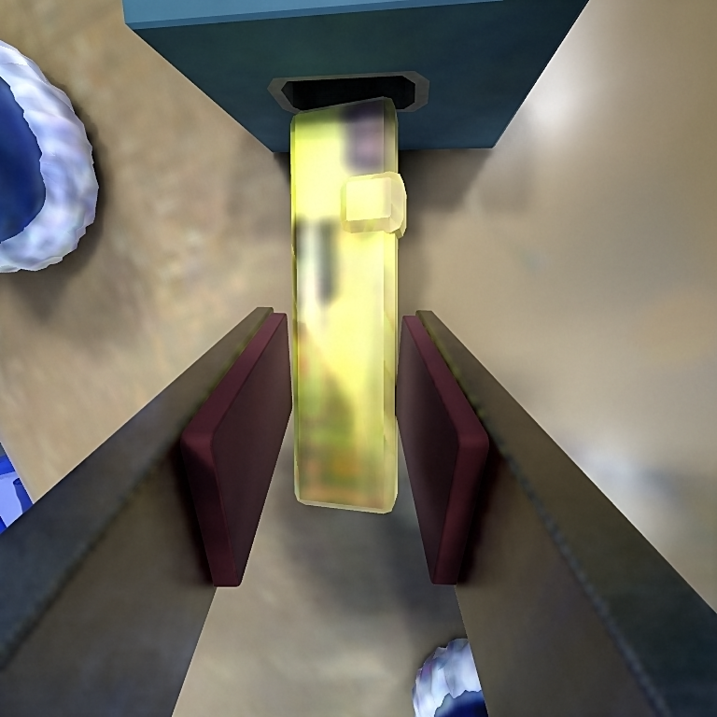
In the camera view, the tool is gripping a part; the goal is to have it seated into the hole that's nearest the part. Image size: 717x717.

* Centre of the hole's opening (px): (349, 96)
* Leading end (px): (343, 111)
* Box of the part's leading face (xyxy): [289, 89, 396, 130]
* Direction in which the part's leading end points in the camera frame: [0.00, -1.00, -0.04]
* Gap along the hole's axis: 2.1 mm
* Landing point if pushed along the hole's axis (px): (344, 101)
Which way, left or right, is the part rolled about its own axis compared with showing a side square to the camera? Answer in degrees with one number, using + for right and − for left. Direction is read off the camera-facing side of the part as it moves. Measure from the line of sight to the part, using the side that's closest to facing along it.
-16
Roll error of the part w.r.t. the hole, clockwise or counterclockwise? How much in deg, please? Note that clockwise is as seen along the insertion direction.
5° counterclockwise
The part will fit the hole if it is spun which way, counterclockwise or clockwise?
clockwise
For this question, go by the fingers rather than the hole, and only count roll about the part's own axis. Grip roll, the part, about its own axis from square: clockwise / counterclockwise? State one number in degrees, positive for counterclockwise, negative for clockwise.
15
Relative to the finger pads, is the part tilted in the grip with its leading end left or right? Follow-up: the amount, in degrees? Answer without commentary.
1° left
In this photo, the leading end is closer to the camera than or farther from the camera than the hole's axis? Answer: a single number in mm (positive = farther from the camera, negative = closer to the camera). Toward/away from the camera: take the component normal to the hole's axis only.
2.4
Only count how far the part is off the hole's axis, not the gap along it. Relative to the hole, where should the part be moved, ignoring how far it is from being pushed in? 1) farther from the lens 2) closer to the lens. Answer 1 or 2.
2
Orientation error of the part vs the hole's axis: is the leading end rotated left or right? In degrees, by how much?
1° left
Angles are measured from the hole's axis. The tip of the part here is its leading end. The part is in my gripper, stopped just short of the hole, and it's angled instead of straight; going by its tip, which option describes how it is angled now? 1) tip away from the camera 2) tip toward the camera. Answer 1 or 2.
1
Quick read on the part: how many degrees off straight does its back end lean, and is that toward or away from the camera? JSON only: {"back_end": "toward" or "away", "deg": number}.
{"back_end": "toward", "deg": 12}
